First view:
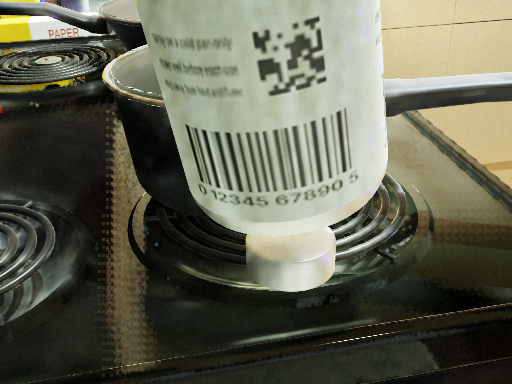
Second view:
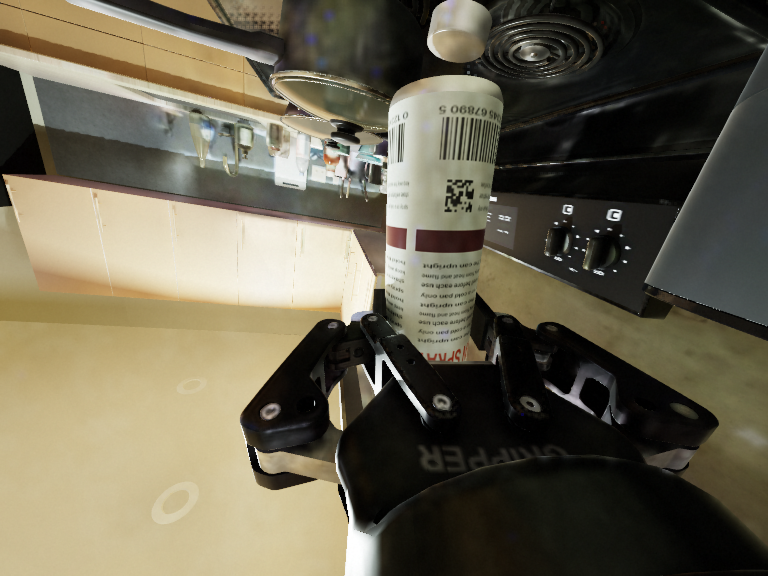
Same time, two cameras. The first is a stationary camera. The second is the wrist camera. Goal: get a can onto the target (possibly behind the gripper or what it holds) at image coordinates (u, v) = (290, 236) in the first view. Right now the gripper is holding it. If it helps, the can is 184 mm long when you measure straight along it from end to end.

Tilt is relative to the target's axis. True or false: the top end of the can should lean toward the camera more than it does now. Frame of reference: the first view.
False
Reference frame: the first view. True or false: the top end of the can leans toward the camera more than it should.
True
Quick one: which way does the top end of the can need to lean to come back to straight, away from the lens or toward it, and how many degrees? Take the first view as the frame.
Away from the lens, 6°
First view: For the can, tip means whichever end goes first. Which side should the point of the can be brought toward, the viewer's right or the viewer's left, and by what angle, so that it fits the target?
The viewer's left, 8°
